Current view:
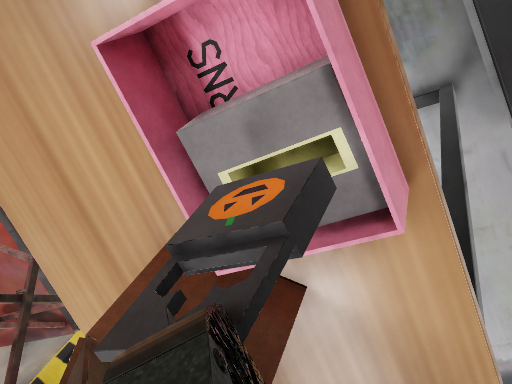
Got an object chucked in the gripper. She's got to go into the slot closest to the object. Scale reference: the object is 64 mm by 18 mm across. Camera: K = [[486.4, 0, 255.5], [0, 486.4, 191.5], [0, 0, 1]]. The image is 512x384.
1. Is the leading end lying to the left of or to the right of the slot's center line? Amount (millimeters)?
right, 2.2 mm
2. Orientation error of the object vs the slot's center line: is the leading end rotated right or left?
right
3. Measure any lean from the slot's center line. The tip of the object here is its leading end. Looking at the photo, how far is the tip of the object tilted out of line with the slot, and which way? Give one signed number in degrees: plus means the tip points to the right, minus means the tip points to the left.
5°
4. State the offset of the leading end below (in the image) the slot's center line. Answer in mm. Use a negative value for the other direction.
-4.6
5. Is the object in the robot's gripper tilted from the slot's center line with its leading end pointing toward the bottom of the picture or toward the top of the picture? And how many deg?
up, 7 deg
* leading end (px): [273, 187]
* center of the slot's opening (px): [284, 170]
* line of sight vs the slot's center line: 28 deg
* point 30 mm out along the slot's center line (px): [269, 194]
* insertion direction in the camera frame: [0.31, -0.44, 0.85]
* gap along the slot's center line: 30.4 mm
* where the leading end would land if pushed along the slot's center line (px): [288, 163]
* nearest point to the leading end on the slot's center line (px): [268, 194]
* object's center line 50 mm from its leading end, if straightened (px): [239, 238]
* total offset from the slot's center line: 5.1 mm
